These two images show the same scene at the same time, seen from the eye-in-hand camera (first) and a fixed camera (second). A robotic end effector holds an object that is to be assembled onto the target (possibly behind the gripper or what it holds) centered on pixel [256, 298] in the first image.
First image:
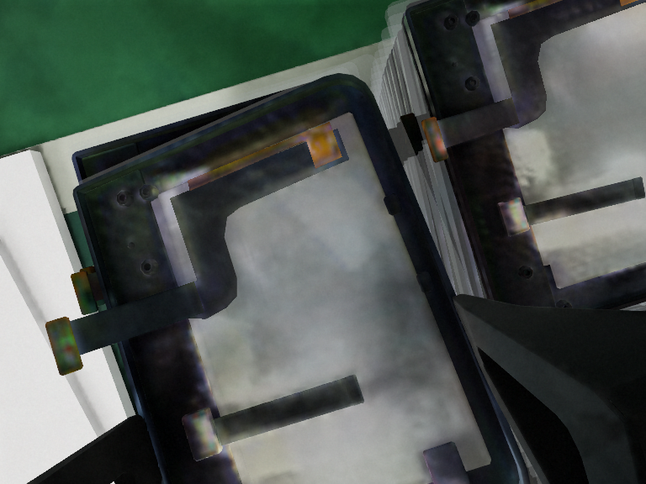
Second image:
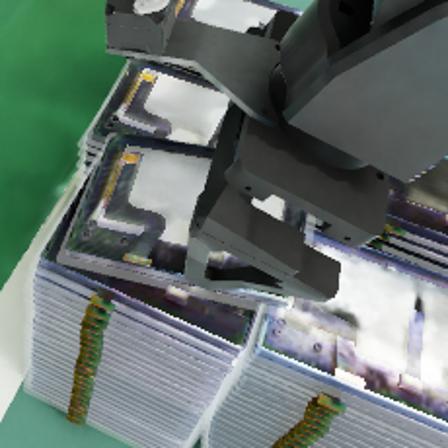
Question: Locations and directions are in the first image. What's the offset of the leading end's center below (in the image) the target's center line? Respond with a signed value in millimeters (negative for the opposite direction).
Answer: 6
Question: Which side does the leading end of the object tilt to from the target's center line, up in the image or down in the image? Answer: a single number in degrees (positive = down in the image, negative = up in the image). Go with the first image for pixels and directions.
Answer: 8.1
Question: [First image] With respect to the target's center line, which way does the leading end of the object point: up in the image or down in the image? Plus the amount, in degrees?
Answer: 8.1° down
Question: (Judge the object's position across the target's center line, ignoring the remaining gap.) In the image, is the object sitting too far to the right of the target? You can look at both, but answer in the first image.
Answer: Yes
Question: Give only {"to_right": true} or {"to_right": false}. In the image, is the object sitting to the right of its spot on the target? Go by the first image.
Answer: {"to_right": true}
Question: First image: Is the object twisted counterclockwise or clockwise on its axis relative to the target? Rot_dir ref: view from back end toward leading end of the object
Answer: Counterclockwise
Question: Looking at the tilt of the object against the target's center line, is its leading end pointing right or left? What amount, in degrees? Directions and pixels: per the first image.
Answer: 6.7° right
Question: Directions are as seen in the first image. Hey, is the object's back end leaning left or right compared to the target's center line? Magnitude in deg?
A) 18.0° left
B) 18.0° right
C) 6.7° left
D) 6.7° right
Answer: C
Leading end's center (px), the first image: [288, 329]
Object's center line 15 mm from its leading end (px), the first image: [274, 334]
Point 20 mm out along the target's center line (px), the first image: [242, 310]
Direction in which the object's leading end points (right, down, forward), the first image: [0.17, 0.09, 0.98]
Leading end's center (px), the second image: [191, 214]
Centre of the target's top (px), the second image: [166, 239]
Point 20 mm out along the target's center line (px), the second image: [171, 219]
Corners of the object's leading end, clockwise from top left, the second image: [108, 132], [323, 167], [300, 322], [54, 262]
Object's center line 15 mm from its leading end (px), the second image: [191, 198]
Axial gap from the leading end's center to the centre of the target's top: 18 mm
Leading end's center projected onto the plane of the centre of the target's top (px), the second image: [186, 232]
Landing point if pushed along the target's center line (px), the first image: [295, 315]
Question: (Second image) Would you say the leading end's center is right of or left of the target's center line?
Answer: Right
